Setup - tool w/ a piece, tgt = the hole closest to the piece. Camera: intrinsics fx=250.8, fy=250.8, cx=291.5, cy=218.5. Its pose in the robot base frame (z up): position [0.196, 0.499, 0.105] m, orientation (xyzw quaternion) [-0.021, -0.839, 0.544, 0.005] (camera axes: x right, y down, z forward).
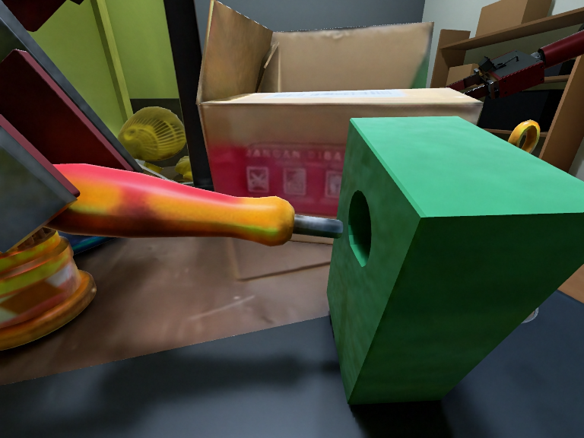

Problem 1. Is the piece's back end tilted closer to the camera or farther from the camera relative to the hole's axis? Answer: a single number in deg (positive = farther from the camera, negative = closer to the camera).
-5
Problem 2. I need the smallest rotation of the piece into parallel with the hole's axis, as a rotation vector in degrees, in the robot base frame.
[0, 9, 0]
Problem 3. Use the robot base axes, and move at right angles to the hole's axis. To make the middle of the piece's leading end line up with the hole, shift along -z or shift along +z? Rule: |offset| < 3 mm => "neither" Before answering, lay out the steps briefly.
Move down in the image ≈ -0.1 mm, along [0.00, 0.45, -0.89]
Move farther from the camera ≈ -9.4 mm, along [0.00, -0.89, -0.45]
z: -0.1 × -0.89 + -9.4 × -0.45 = 4.3 mm
Answer: +z
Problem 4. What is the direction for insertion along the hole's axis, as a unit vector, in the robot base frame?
[-1.00, 0.00, 0.00]
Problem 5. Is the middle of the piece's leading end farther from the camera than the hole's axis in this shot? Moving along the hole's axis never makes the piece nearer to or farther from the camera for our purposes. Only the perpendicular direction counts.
Yes
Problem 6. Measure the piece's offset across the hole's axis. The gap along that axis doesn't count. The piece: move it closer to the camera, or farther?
Closer
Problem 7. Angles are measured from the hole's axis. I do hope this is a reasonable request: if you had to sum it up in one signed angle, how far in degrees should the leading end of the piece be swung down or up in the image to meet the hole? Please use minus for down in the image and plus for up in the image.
+8°
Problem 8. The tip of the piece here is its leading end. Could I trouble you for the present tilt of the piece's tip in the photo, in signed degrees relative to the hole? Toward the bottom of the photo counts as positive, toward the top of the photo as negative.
+8°
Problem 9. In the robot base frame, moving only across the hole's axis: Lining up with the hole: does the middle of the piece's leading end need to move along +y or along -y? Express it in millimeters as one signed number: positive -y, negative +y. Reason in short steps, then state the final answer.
Move down in the image ≈ -0.1 mm, along [0.00, 0.45, -0.89]
Move farther from the camera ≈ -9.4 mm, along [0.00, -0.89, -0.45]
y: -0.1 × 0.45 + -9.4 × -0.89 = 8.3 mm
Answer: -8.3
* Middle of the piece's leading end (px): (340, 229)
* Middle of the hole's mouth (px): (358, 228)
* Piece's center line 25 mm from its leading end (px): (265, 220)
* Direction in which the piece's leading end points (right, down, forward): [0.99, 0.12, 0.10]
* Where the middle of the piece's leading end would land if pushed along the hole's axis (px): (349, 229)
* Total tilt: 9°
